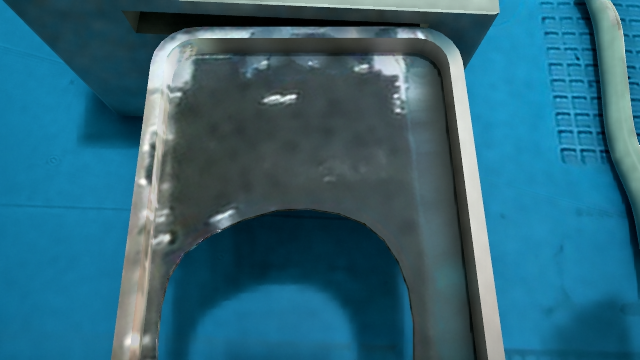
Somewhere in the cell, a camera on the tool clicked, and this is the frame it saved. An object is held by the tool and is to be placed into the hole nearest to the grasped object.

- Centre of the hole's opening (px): [276, 28]
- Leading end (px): [307, 36]
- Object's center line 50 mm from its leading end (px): [308, 215]
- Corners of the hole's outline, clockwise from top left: [121, 10], [429, 24], [420, 45], [135, 33]
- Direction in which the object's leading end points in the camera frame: [-0.01, -0.94, 0.33]
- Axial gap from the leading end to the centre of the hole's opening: 0.20 cm
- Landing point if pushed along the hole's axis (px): [308, 30]
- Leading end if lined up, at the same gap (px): [275, 35]
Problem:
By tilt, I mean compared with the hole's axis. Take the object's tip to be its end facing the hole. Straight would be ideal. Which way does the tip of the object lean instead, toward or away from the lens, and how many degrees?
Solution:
Away from the lens, 2.0°
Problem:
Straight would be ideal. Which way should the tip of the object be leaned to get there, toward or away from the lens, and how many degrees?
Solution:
Toward the lens, 2.0°
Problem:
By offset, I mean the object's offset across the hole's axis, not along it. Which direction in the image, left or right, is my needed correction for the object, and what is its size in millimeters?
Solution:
Left, 8.6 mm
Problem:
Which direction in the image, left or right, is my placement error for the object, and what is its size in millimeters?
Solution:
Right, 8.6 mm
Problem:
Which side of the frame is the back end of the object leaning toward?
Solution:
Right
